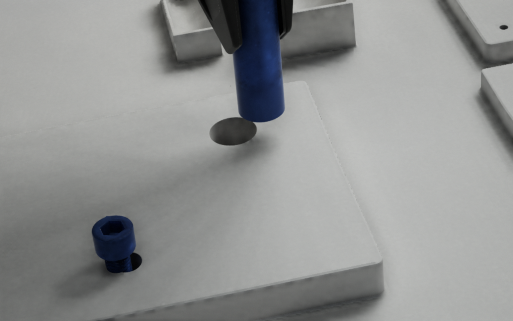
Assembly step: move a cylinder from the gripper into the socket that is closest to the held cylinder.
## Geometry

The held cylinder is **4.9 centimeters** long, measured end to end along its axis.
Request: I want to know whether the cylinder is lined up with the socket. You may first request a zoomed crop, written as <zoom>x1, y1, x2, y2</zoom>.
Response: <zoom>180, 0, 410, 230</zoom>
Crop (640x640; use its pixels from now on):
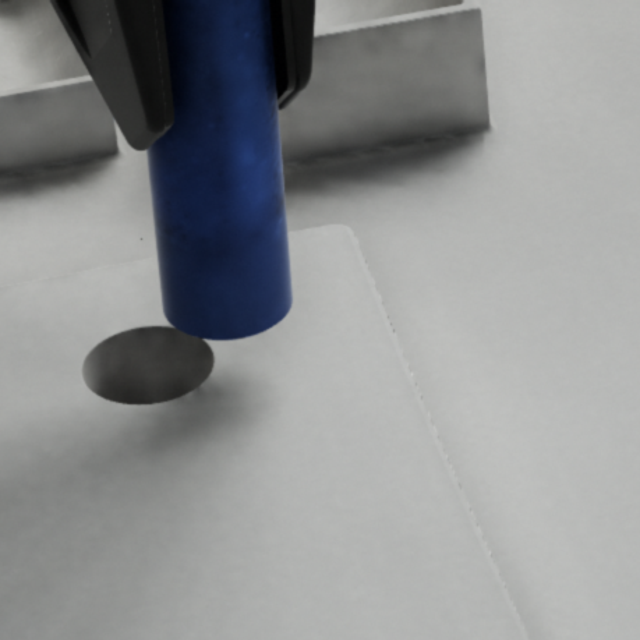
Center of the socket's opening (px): [147, 364]

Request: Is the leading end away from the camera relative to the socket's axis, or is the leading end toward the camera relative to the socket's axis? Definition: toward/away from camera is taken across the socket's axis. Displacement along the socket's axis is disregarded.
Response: Toward
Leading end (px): [227, 306]
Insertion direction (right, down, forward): [0.10, 0.80, 0.59]
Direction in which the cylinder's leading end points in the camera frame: [0.08, 0.80, 0.60]
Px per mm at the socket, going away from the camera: 4.6

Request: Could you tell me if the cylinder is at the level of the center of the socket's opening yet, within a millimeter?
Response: No
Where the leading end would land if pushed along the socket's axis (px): [235, 370]
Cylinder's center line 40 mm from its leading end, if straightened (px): [194, 21]
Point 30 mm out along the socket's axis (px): [119, 160]

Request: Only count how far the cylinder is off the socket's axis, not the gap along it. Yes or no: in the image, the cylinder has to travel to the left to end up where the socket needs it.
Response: Yes

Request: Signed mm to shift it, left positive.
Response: 10.7 mm
